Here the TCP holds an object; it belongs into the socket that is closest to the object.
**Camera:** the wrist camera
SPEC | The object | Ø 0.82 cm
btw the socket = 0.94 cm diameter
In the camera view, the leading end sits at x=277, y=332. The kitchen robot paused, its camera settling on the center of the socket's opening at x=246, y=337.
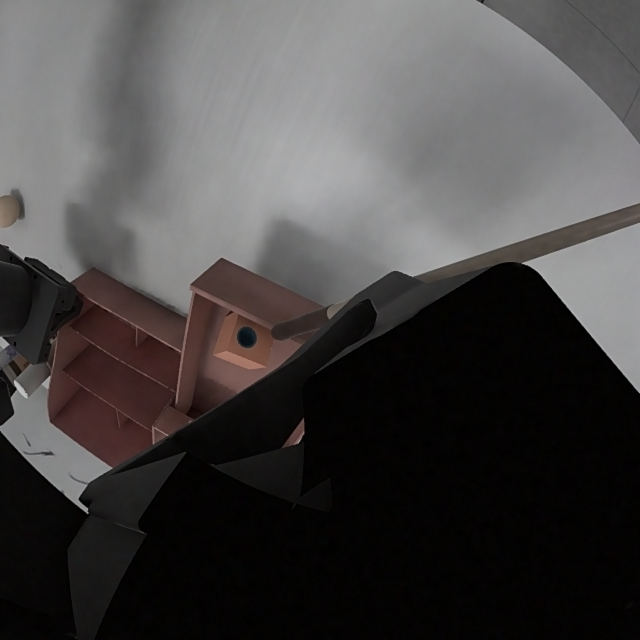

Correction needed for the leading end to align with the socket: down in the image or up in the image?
Up
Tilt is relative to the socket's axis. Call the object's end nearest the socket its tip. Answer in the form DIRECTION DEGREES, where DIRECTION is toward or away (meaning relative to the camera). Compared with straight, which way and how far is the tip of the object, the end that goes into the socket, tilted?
away 5
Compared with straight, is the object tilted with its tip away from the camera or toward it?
It's tilted with its tip away from the camera.
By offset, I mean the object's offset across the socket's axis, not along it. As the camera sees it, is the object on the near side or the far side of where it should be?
the far side
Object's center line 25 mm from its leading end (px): x=304, y=324
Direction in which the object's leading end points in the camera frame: [-0.53, 0.17, 0.83]
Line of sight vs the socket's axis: 25°
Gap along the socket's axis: 27 mm
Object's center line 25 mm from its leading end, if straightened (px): x=309, y=323
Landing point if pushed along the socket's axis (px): x=252, y=340
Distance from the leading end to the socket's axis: 4 mm
